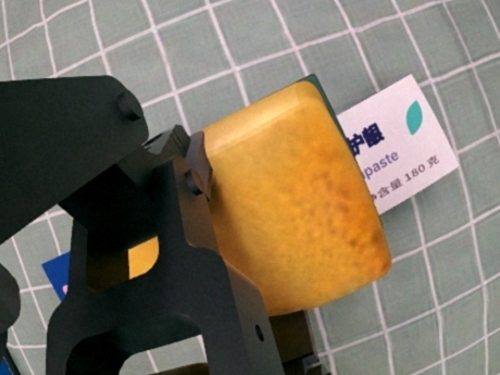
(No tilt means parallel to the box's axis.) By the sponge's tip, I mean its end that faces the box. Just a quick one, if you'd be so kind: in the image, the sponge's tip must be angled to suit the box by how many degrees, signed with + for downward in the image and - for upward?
+26.8°
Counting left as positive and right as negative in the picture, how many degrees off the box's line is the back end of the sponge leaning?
5.2°
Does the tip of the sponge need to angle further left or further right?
Further left
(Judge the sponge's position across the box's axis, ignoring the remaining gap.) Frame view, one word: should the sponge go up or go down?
down
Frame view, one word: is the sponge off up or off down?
up
